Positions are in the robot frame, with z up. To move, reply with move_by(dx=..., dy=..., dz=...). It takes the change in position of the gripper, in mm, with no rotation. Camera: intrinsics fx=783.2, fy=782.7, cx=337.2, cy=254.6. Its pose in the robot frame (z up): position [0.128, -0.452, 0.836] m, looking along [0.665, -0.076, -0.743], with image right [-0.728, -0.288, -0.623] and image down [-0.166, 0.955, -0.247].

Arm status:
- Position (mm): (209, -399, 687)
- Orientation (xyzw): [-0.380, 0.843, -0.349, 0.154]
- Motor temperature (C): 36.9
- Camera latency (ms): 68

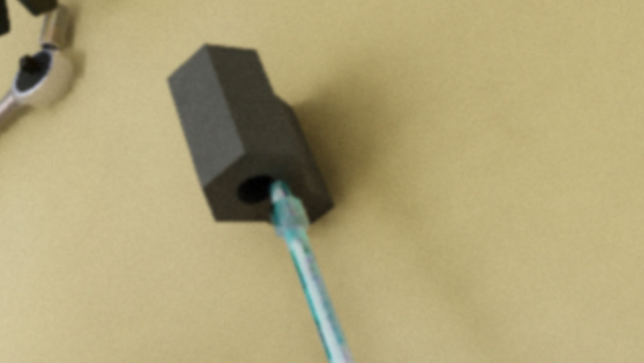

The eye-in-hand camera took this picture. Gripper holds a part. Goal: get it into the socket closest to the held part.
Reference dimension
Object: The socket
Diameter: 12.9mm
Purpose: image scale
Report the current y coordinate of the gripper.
-399
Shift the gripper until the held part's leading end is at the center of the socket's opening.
move_by(dx=5, dy=3, dz=3)
